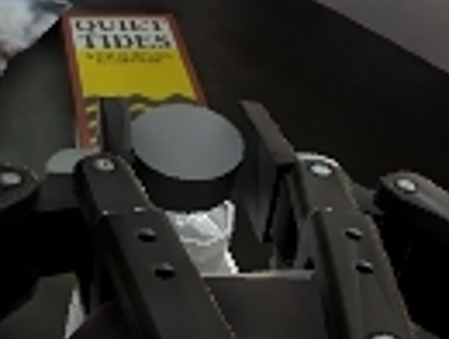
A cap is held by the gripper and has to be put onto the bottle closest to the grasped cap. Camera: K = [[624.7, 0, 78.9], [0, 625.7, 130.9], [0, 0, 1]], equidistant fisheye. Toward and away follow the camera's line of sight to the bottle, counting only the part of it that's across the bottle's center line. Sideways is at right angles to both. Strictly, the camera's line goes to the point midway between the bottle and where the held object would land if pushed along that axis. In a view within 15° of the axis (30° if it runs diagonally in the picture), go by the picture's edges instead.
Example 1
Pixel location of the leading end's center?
(180, 173)

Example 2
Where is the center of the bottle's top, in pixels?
(194, 211)

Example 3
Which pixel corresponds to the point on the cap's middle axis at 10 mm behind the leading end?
(186, 145)

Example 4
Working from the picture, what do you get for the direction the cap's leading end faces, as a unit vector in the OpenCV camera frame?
[-0.03, 0.77, 0.64]

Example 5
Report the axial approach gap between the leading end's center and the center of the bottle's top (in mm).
13.9

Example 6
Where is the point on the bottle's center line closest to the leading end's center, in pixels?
(205, 178)

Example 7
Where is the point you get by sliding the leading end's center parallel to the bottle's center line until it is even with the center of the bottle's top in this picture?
(170, 206)

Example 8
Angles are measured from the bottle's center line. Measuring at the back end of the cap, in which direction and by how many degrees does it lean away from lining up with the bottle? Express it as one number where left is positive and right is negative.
+5°

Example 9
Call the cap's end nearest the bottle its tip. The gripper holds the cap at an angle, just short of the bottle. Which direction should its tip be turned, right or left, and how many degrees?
Left, 5 degrees

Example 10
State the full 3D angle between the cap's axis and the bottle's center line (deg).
6

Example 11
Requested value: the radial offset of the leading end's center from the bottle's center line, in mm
7.0
